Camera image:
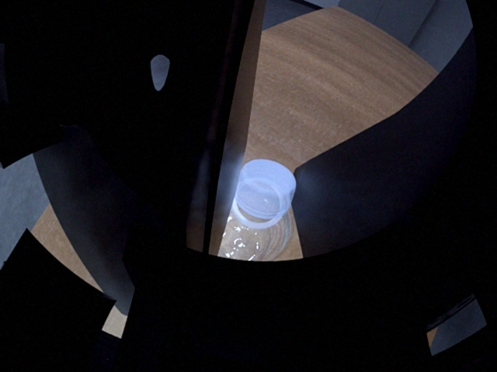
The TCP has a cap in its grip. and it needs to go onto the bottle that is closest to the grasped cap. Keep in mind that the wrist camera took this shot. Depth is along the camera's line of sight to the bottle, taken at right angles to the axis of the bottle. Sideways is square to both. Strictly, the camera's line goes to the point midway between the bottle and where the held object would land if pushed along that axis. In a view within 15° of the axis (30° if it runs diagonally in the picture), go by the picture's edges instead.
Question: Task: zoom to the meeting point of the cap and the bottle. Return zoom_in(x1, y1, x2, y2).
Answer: zoom_in(200, 130, 310, 240)
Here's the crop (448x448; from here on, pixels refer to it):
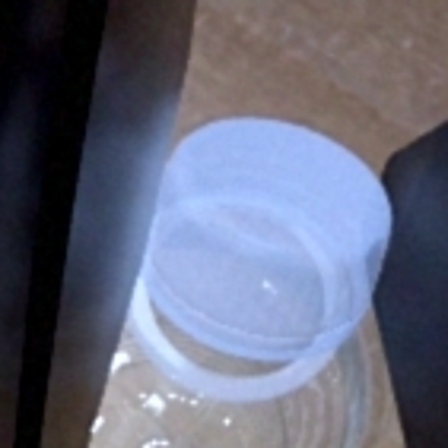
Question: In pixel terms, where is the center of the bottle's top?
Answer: [239, 288]
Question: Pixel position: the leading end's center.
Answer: [253, 270]
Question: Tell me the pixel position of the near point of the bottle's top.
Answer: [190, 390]
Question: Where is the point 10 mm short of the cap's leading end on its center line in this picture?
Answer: [276, 207]
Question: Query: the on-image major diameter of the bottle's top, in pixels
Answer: 231 px
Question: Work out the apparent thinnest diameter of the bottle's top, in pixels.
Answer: 214 px
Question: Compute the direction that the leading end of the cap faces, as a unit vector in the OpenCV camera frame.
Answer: [-0.21, 0.74, 0.64]
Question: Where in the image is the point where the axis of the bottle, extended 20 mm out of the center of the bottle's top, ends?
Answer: [268, 225]
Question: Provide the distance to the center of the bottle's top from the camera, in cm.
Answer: 10.8 cm
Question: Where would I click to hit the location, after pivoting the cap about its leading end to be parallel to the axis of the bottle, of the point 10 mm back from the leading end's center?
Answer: [269, 238]
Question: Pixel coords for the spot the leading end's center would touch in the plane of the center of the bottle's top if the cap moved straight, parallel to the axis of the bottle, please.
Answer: [243, 292]
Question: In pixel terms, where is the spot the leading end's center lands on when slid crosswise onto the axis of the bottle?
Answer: [249, 266]
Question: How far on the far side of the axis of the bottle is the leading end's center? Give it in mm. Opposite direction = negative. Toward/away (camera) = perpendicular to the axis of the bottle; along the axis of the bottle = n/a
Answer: -0.3
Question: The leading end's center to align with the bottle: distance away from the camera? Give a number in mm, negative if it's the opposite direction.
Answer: 0.3
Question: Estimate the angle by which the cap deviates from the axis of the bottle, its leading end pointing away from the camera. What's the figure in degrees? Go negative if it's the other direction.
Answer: -26
